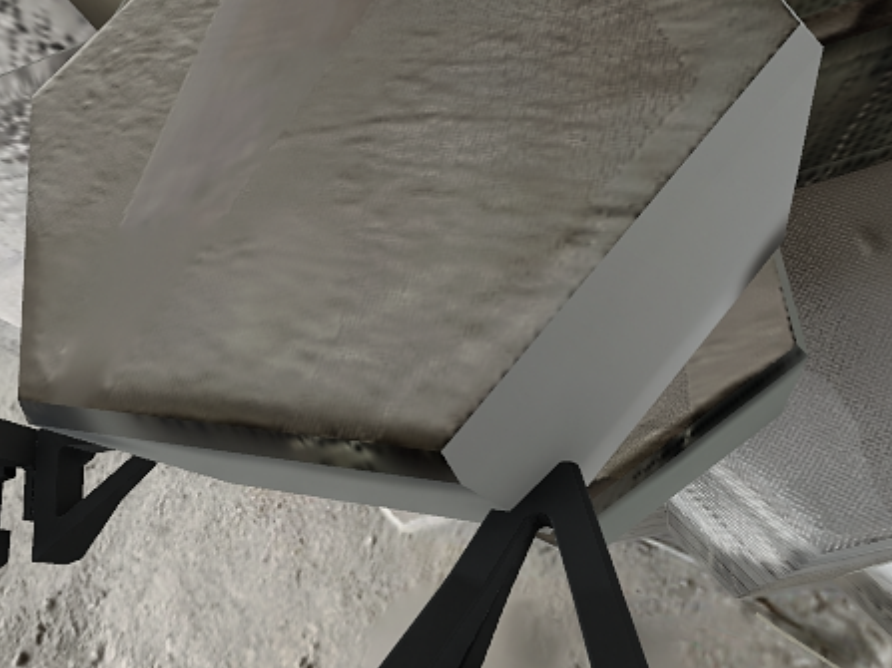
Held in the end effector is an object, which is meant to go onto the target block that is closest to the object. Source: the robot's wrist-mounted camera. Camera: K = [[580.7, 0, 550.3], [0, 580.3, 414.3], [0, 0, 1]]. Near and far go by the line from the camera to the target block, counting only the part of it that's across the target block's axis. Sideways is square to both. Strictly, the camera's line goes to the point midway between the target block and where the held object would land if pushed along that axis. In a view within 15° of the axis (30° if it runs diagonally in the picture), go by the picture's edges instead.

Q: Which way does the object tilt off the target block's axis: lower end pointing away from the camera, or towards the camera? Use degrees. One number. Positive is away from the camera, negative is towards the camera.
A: -1
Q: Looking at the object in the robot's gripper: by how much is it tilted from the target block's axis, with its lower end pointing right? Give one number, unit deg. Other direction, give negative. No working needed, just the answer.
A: 1
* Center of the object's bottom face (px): (450, 241)
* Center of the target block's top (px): (528, 268)
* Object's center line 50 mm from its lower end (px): (380, 137)
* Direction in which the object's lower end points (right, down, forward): [0.24, 0.33, 0.91]
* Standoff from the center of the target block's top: 33 mm
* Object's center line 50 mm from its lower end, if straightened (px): (384, 136)
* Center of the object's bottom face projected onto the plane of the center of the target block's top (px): (480, 289)
